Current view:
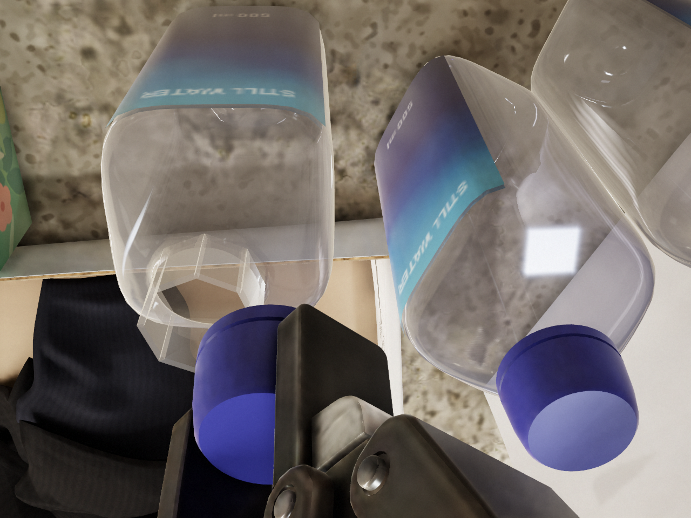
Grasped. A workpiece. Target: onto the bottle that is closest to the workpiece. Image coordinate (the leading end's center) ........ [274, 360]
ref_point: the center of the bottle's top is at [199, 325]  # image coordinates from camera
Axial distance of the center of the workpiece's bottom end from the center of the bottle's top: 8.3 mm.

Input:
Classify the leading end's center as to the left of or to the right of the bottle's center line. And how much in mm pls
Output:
right, 16.3 mm

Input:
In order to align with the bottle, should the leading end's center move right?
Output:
no

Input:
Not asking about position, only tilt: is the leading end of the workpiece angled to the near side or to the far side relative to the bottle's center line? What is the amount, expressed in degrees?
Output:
near side, 7 degrees

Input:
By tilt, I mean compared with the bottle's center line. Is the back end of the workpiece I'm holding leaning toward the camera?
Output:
No.

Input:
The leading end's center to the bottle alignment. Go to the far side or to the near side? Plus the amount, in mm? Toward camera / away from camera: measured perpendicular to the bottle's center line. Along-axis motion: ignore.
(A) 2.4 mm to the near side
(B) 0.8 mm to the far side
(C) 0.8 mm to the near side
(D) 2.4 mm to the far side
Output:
C

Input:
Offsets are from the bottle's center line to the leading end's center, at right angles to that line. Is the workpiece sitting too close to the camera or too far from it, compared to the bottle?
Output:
Too far
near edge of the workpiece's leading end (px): [284, 301]
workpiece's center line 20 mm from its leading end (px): [267, 434]
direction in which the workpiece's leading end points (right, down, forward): [0.00, -0.59, 0.81]
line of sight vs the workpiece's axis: 44 degrees
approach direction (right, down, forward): [-0.04, -0.49, 0.87]
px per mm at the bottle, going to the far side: 3.9
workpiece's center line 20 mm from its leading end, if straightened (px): [271, 425]
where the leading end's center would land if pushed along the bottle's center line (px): [275, 337]
